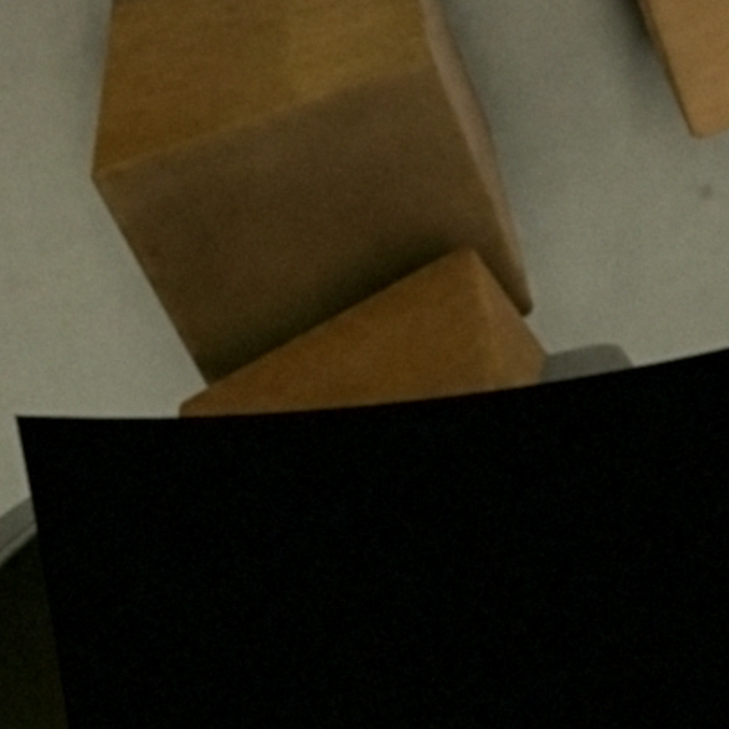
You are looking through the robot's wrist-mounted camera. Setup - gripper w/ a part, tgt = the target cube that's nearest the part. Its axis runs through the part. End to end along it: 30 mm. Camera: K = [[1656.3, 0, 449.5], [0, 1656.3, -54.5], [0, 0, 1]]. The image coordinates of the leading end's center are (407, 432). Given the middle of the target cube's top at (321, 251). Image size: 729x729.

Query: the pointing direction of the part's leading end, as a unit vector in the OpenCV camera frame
[-0.11, -0.40, 0.91]

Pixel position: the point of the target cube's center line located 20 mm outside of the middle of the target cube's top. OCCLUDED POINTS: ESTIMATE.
(335, 420)

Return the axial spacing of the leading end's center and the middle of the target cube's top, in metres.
0.0030 m

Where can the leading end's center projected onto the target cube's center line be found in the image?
(323, 273)

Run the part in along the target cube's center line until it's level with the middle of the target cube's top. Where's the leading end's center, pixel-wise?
(404, 408)

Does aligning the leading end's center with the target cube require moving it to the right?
No

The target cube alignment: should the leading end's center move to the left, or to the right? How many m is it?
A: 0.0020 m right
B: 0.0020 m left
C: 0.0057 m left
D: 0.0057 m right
C

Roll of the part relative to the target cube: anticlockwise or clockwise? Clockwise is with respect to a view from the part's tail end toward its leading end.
Anticlockwise

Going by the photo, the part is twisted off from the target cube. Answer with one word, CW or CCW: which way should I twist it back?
CW

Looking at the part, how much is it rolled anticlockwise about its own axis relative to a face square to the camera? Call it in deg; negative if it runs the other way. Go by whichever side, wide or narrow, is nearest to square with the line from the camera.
25

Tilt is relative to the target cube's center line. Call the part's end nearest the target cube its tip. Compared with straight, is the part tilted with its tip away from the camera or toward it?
It's tilted with its tip away from the camera.

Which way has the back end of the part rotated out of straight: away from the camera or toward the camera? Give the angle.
Toward the camera, 4°

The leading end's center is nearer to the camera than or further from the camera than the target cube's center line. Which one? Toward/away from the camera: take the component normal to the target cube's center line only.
Further

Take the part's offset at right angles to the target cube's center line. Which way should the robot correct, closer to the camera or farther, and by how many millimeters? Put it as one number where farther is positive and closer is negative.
-19.1 mm
